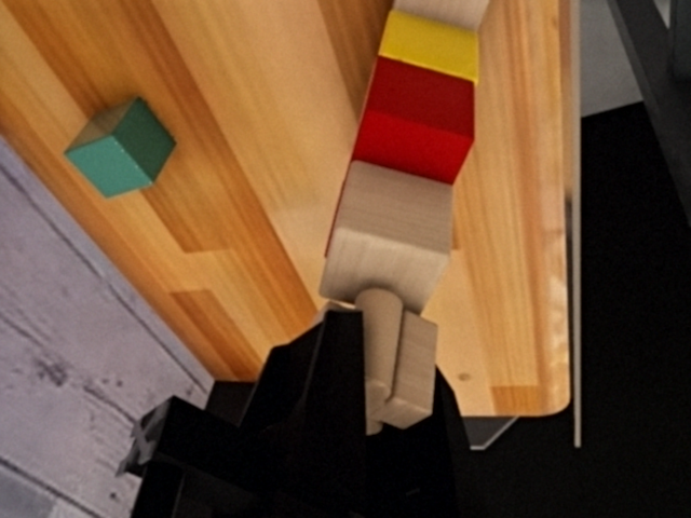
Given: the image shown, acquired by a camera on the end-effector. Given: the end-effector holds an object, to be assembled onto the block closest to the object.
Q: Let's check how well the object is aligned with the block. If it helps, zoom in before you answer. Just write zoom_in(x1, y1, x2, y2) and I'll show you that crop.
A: zoom_in(240, 180, 510, 450)
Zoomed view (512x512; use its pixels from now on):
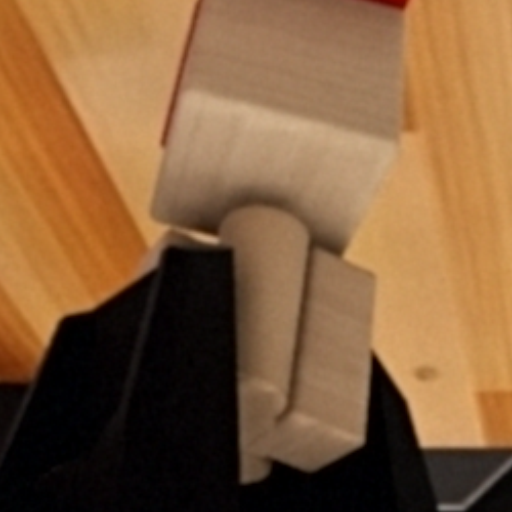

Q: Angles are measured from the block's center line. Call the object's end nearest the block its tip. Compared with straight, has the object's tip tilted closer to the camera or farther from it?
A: Closer to the camera.

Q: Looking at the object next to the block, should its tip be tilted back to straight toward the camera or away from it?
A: Its tip should be tilted back away from the camera.

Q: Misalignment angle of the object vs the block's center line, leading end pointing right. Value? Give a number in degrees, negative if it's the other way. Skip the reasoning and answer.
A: +1.4

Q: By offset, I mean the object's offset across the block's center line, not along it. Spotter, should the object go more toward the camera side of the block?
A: Yes

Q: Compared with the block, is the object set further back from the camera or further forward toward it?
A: Further back
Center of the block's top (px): (265, 191)
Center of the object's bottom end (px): (257, 265)
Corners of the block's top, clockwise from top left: (181, 95), (403, 150), (337, 273), (146, 226)
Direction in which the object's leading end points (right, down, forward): [0.17, -0.75, 0.63]

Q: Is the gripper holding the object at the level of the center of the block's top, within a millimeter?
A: No
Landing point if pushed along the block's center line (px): (259, 247)
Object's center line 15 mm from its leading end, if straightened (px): (244, 355)
